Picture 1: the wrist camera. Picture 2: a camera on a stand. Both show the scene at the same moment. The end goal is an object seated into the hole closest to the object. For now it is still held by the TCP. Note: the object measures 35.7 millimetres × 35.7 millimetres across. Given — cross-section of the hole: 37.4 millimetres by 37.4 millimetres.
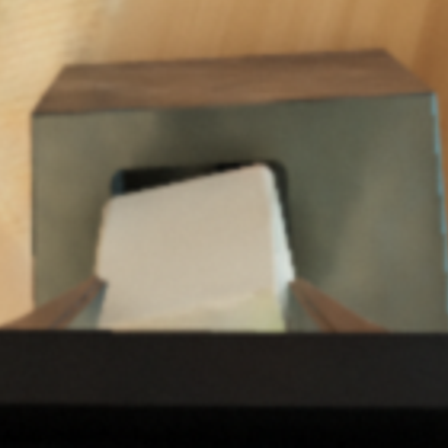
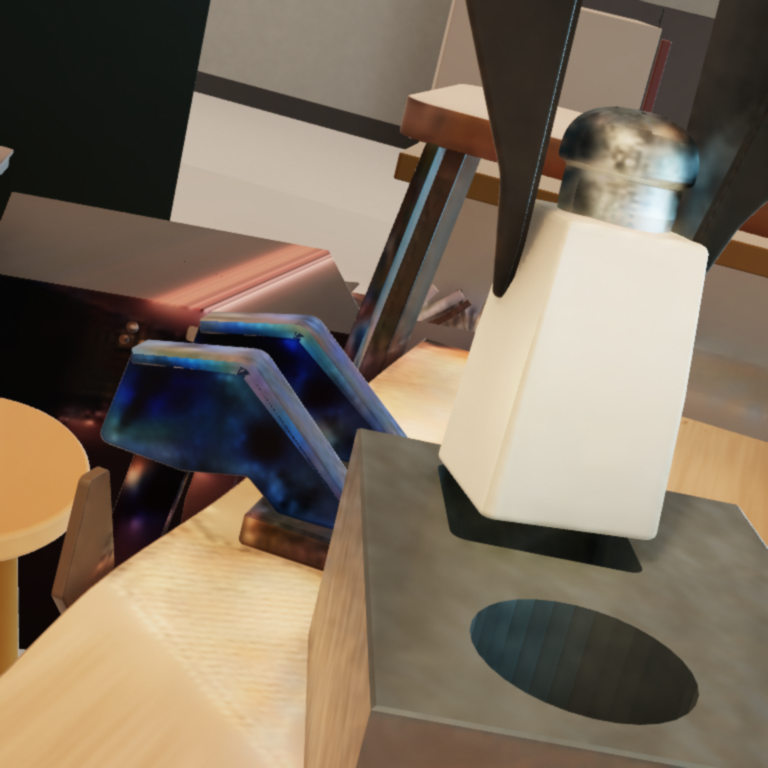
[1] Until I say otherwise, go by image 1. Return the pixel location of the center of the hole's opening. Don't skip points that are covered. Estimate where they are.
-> (202, 259)

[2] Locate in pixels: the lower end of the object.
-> (203, 272)

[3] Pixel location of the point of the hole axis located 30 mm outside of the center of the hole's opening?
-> (204, 332)

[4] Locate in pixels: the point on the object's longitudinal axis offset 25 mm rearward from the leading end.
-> (204, 323)

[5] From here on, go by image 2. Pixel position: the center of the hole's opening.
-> (535, 515)

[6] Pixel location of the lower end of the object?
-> (541, 497)

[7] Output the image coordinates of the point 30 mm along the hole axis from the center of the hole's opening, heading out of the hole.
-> (575, 374)

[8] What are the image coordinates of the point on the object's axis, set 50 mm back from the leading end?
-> (605, 250)

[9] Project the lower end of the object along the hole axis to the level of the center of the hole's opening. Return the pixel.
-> (536, 517)

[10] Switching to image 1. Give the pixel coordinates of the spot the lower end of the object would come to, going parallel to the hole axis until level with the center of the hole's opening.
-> (203, 263)

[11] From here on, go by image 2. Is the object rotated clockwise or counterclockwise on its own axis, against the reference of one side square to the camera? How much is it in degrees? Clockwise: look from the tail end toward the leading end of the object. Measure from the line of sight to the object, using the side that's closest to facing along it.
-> Counterclockwise, 23°

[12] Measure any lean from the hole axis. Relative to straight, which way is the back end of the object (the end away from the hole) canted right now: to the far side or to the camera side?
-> Far side

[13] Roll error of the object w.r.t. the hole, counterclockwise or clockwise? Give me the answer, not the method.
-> Counterclockwise

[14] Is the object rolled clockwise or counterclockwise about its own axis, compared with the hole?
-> Counterclockwise

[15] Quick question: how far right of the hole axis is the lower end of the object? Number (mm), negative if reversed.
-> 0.3

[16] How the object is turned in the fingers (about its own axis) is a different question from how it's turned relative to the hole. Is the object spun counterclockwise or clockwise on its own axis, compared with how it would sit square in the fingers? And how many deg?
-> Counterclockwise, 12°

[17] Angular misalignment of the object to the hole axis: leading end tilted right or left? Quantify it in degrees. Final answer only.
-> Right, 1°

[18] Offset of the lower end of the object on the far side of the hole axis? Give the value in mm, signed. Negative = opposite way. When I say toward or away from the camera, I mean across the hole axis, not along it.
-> -0.7

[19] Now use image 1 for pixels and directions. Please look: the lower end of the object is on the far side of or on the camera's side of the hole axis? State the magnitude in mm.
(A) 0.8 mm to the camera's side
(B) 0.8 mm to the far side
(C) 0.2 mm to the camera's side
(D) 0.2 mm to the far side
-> B

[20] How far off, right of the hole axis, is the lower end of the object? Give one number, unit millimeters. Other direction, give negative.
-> 0.2
